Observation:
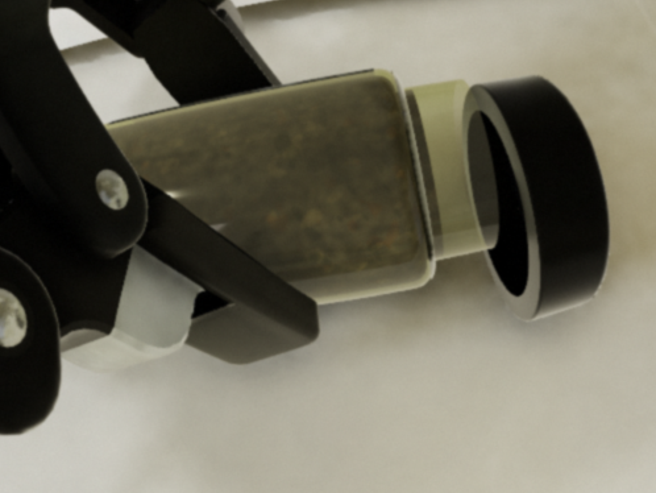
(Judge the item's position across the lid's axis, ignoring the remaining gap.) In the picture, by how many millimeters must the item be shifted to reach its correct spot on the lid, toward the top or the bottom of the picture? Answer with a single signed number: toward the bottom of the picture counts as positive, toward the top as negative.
+8.4 mm

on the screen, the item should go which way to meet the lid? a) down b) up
a

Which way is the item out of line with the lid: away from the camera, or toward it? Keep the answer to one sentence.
It is out of line away from the camera.

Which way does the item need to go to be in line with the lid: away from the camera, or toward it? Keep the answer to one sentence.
It needs to go toward the camera.

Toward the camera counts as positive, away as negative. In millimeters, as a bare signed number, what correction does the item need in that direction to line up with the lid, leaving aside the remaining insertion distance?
7.8
